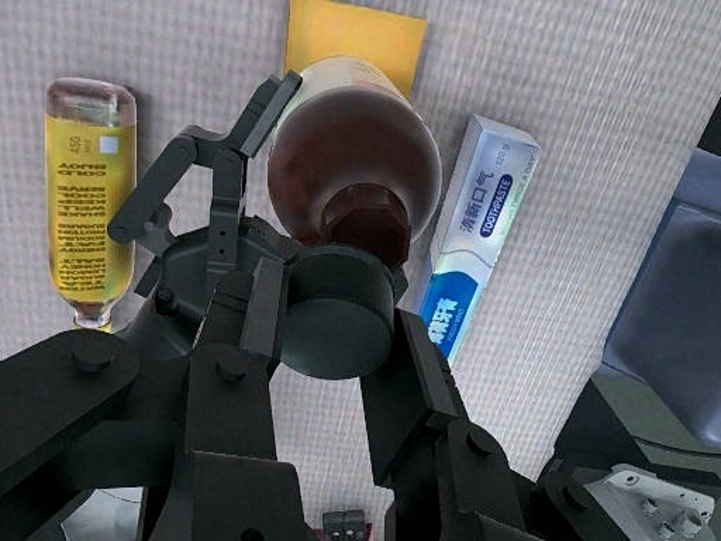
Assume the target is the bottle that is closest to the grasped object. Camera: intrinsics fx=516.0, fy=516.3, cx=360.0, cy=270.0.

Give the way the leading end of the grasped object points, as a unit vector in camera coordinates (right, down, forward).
[0.04, -0.65, 0.75]
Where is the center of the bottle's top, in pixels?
(368, 242)
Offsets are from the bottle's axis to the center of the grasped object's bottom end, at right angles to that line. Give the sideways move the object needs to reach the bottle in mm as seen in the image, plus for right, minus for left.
+9.9 mm
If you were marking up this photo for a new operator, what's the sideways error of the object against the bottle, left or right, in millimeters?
Left, 9.9 mm
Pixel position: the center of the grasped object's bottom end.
(335, 289)
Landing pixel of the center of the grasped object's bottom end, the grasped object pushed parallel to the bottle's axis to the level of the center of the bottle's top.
(334, 270)
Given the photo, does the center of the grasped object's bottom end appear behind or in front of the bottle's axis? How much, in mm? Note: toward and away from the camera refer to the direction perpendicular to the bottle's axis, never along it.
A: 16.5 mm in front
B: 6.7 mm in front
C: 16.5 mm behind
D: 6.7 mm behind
D
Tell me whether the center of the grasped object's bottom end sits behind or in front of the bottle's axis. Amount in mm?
Behind, 6.7 mm
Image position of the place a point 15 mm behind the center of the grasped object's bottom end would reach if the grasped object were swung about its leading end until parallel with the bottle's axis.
(337, 323)
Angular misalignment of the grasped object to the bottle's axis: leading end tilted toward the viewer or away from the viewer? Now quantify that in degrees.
Toward, 12 degrees
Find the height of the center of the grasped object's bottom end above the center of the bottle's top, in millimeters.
10.2 mm
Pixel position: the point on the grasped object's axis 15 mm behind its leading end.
(330, 334)
